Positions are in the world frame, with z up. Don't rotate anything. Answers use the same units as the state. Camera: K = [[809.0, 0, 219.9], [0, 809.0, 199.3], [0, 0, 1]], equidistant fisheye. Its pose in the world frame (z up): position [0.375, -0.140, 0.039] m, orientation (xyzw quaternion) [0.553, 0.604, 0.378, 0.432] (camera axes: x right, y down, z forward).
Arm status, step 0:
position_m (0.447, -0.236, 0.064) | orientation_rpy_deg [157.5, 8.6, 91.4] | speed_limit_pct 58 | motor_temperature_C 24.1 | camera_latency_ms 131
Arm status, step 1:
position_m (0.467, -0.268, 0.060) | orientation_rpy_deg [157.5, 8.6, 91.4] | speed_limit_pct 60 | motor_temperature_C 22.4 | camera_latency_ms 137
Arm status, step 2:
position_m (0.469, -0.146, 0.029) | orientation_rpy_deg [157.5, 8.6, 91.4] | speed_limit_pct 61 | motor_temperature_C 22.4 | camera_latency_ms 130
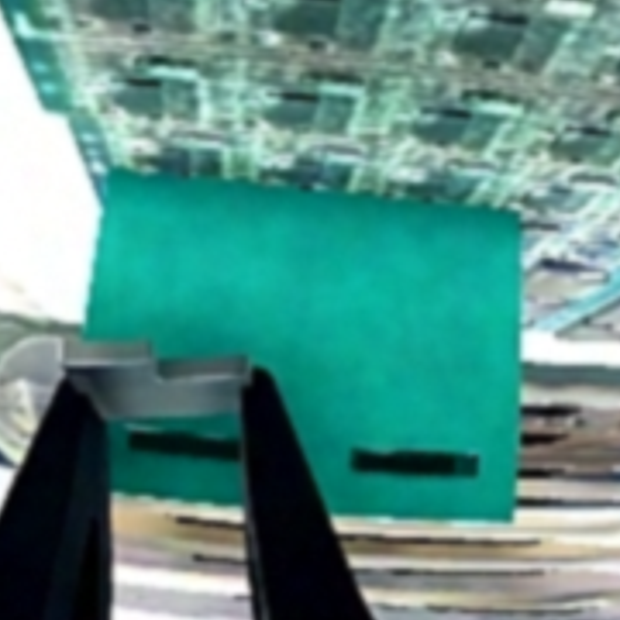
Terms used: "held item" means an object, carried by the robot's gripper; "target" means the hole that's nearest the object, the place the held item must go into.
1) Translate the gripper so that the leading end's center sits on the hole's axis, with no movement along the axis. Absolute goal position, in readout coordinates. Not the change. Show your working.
Now at (0.469, -0.146, 0.029)
Move by (0.000, 0.002, 0.003)
x: 0.469 + 0.000 = 0.469
y: -0.146 + 0.002 = -0.144
z: 0.029 + 0.003 = 0.032
So: (0.469, -0.144, 0.032)
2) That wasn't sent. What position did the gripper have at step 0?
(0.447, -0.236, 0.064)
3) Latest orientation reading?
[157.5, 8.6, 91.4]
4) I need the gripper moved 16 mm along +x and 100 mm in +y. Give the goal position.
(0.485, -0.046, 0.029)
